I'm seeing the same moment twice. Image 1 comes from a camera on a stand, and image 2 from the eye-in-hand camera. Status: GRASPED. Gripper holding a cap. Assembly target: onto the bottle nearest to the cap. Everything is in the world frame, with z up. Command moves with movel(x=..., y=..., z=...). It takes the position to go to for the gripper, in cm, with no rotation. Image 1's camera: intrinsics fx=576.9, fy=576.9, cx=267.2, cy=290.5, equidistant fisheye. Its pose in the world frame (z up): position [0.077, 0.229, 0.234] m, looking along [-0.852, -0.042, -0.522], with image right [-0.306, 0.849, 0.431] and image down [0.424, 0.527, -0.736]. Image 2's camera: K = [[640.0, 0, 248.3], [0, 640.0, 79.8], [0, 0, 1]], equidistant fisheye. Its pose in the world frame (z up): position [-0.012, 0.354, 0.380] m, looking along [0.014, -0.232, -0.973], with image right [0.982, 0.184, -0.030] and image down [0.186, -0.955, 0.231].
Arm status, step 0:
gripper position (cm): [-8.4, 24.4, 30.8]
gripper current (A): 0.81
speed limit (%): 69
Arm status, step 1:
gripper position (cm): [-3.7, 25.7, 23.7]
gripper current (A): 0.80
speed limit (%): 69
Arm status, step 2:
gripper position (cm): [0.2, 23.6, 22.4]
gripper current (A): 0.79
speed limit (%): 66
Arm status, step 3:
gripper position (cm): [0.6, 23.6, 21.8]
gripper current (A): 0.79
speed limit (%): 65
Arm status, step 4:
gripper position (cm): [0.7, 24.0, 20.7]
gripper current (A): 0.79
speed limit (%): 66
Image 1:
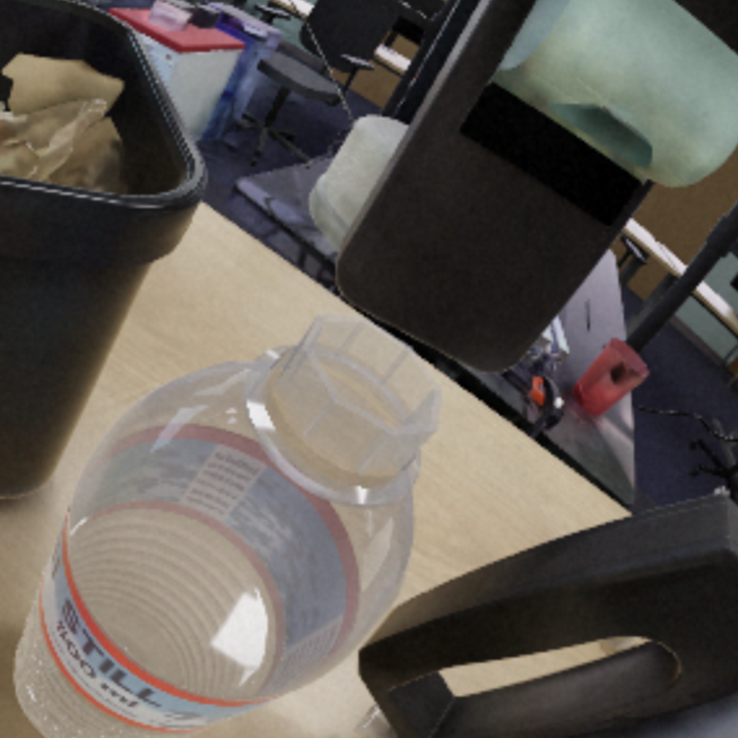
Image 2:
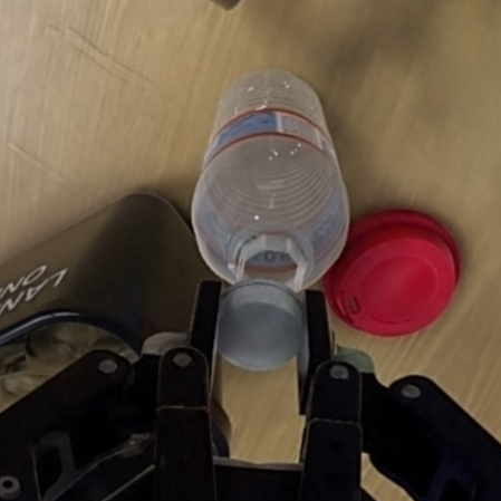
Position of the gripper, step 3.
[0.6, 23.6, 21.8]

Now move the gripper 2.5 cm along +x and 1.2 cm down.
movel(x=3.2, y=24.0, z=19.5)

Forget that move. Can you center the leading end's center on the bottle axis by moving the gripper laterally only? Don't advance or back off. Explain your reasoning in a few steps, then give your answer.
Now at [0.7, 24.0, 20.7]
Move by [0.2, 0.6, 0.0]
x: 0.7 + 0.2 = 0.9
y: 24.0 + 0.6 = 24.6
z: 20.7 + 0.0 = 20.7
So: movel(x=0.9, y=24.6, z=20.7)
